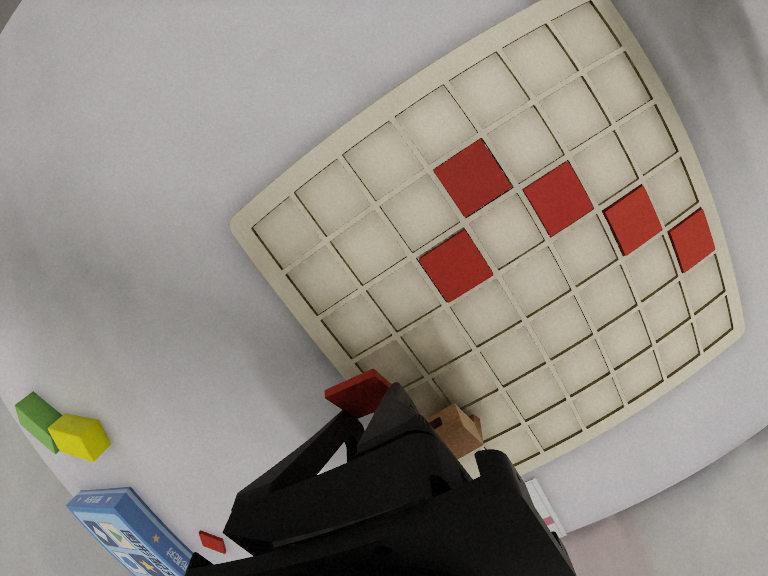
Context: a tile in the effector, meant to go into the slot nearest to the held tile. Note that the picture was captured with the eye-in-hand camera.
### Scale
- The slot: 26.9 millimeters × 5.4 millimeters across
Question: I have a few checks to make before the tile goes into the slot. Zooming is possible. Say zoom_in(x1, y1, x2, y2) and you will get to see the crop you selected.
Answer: zoom_in(320, 350, 470, 500)
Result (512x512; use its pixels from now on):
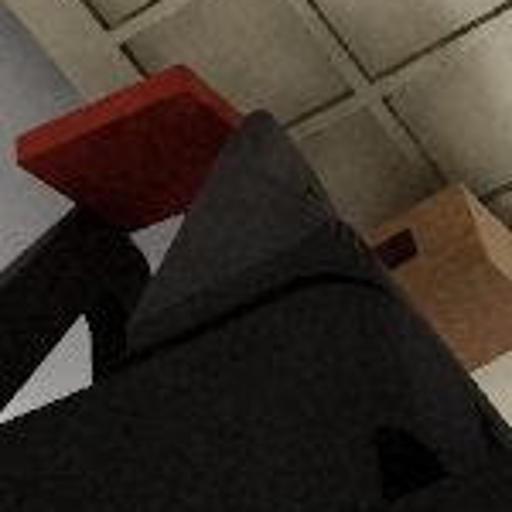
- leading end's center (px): [201, 192]
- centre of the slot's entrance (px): [338, 284]
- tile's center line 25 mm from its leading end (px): [99, 116]
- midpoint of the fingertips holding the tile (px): [195, 190]
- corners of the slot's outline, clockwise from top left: [261, 311], [409, 227], [419, 254], [267, 339]
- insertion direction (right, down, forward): [0.57, 0.65, 0.50]
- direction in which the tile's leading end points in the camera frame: [0.50, 0.59, 0.63]
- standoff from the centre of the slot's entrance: 28.3 mm
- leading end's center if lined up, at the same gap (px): [229, 199]
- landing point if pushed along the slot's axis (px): [310, 277]

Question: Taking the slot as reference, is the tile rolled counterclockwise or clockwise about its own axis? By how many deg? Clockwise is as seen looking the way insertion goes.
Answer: clockwise, 7°

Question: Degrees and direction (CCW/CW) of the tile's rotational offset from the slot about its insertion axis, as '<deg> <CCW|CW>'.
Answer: 7 CW

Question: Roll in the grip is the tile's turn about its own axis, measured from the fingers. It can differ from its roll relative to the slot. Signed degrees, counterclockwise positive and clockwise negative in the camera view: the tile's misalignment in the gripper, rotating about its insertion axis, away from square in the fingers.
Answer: -6°

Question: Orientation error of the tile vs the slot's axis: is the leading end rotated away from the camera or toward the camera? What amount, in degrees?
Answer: away, 9°

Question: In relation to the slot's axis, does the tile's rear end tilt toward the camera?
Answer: yes

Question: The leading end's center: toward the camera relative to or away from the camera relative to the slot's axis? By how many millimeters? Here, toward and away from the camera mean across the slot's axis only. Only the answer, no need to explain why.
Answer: away, 5.3 mm

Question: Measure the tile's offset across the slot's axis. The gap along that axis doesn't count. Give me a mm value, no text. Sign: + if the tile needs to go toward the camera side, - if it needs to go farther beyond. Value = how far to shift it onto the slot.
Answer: 5.3
